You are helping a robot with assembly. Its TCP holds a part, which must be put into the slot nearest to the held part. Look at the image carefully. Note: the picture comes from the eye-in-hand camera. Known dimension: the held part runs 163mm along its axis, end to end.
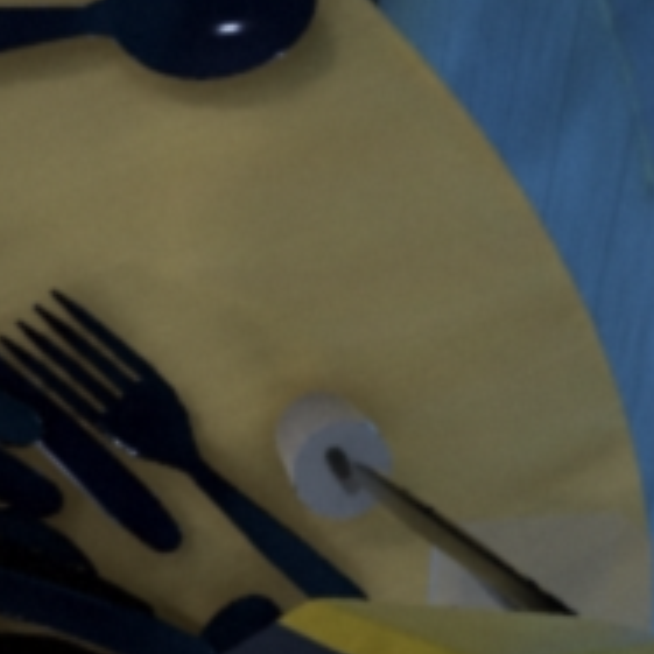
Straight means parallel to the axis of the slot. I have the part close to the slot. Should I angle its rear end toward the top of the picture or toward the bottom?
Bottom
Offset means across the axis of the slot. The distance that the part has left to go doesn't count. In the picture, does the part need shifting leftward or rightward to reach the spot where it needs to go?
It needs shifting leftward.
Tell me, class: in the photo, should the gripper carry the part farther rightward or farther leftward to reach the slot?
It should carry it farther leftward.
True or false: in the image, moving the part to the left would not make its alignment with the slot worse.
True
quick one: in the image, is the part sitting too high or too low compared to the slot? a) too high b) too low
a
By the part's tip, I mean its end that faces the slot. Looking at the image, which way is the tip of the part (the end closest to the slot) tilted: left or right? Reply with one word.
left
